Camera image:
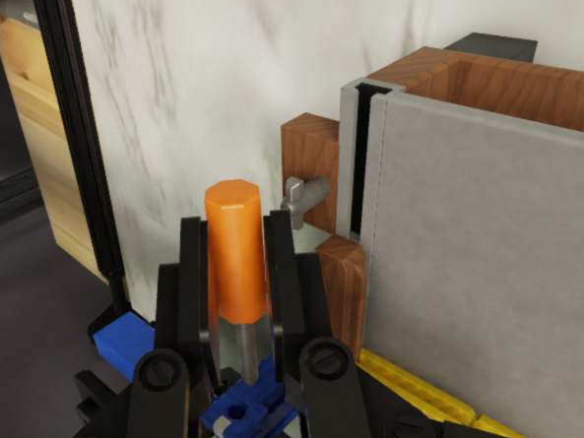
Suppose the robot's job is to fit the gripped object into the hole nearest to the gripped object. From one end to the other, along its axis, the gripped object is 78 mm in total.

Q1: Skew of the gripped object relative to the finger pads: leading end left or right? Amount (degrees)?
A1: 0°
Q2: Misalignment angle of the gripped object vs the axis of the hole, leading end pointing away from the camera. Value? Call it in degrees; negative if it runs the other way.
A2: -1
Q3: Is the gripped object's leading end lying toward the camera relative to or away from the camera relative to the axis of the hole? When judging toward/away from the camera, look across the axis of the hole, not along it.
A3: Toward
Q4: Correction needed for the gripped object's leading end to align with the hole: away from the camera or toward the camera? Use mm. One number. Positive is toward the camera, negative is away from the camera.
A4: -1.6
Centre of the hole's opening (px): (236, 410)
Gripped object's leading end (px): (250, 383)
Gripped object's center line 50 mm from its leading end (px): (239, 272)
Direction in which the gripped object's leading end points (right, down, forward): [0.08, 0.80, 0.60]
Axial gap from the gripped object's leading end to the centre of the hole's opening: 16.5 mm
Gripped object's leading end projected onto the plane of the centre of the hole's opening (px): (252, 412)
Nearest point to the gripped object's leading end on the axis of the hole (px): (233, 381)
